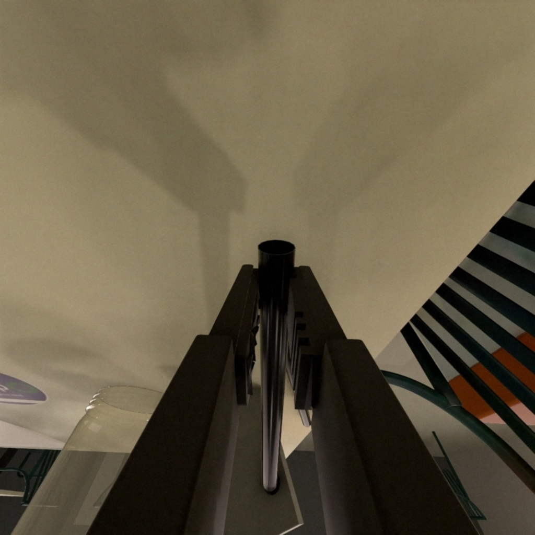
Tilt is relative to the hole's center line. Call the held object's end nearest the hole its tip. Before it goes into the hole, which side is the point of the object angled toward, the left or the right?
It's angled toward the left.

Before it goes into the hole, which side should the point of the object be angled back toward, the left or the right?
It should be angled back toward the right.

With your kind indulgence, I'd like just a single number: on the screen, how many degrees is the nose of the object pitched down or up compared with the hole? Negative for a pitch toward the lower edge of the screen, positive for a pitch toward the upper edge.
-10°
